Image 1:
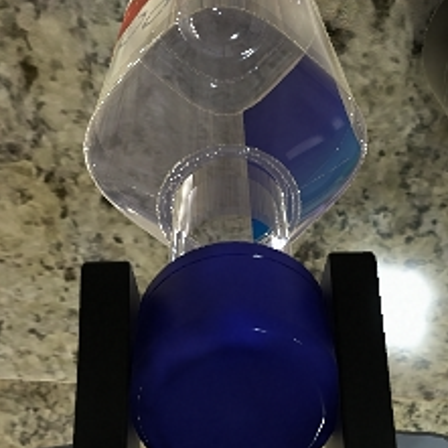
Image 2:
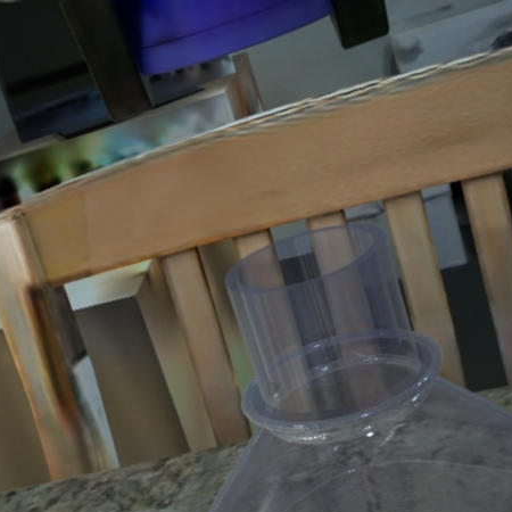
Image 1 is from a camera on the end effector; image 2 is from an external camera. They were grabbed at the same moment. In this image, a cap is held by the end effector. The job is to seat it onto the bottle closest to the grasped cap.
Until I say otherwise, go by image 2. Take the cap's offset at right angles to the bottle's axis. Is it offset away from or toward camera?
Away
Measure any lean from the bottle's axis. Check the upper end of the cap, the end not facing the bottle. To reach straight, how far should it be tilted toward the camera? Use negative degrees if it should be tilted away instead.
2°
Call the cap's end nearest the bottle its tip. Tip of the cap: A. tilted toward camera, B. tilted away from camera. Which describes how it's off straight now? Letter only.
A
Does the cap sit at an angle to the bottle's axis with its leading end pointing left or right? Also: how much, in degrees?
0°
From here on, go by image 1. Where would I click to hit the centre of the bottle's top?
(231, 260)
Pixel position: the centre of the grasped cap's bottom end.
(233, 323)
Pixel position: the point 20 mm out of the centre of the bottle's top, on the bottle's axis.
(233, 320)
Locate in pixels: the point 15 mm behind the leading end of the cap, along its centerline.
(236, 382)
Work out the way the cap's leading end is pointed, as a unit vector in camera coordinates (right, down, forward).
[-0.07, -0.43, 0.90]
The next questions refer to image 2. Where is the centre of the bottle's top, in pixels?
(303, 257)
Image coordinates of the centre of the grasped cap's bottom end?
(238, 40)
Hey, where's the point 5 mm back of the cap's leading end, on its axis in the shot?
(228, 8)
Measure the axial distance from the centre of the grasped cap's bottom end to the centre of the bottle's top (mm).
33.0
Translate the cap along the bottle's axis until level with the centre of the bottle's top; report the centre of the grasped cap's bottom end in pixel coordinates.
(298, 239)
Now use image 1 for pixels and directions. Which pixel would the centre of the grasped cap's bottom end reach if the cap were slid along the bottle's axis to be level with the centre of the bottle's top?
(229, 220)
